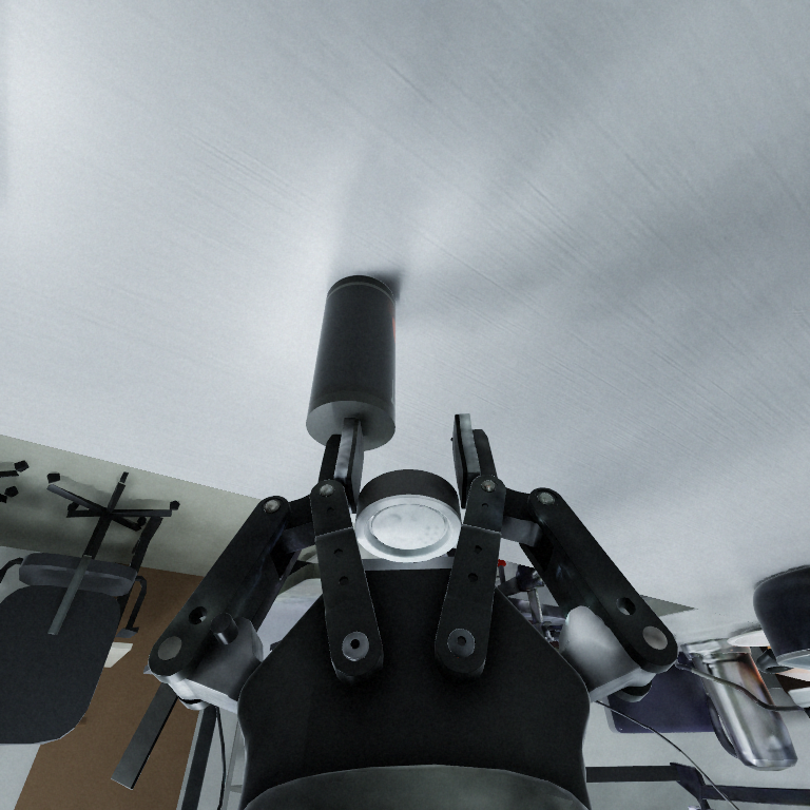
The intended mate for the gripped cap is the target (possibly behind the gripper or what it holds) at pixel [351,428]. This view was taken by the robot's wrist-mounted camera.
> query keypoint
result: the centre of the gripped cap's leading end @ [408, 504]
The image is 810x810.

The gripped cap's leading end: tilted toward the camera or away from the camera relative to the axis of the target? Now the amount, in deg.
14° away
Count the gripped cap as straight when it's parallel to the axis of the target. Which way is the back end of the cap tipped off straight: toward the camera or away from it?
The back end is tipped toward the camera.
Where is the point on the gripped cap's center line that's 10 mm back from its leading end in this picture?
[408, 525]
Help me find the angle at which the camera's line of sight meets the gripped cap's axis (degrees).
51
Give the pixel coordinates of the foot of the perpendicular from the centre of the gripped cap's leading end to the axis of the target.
[344, 505]
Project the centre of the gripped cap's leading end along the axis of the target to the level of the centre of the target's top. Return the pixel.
[406, 428]
